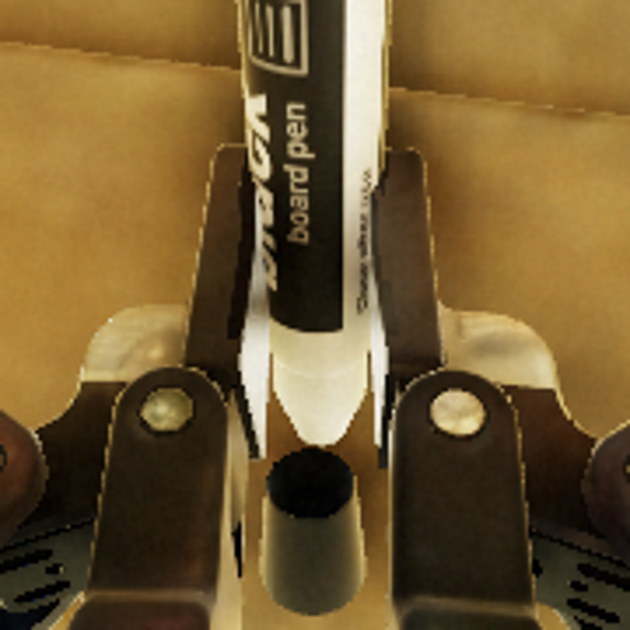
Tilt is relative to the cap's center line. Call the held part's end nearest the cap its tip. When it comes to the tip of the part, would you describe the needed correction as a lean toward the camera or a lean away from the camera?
Toward
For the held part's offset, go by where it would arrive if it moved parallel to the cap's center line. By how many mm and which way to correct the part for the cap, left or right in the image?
2.1 mm left
